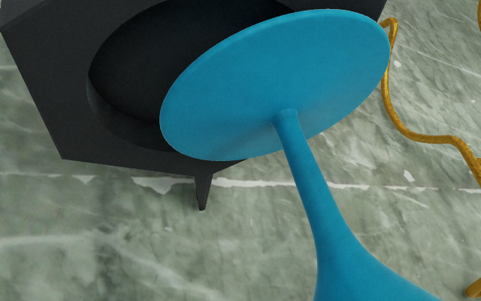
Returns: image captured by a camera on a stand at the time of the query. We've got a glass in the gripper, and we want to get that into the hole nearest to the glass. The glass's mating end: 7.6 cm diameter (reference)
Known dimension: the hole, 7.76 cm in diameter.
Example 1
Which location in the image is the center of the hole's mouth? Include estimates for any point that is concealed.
(208, 88)

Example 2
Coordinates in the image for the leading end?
(275, 97)

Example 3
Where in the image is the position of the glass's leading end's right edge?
(386, 57)

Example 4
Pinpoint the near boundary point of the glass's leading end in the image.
(264, 18)

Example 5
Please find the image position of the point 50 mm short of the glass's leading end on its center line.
(335, 243)

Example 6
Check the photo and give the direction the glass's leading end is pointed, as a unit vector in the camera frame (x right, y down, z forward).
[-0.30, -0.86, 0.41]

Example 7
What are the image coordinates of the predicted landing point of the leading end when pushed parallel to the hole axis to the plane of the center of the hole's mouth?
(266, 71)

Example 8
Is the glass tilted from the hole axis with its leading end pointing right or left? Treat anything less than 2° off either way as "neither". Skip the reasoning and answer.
Left

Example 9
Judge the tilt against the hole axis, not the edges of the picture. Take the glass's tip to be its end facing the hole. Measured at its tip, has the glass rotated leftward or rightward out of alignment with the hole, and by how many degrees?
Leftward, 3.3°

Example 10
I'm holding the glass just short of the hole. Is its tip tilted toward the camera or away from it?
Toward the camera.

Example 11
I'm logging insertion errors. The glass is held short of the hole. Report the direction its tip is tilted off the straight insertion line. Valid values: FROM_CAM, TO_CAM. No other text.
TO_CAM
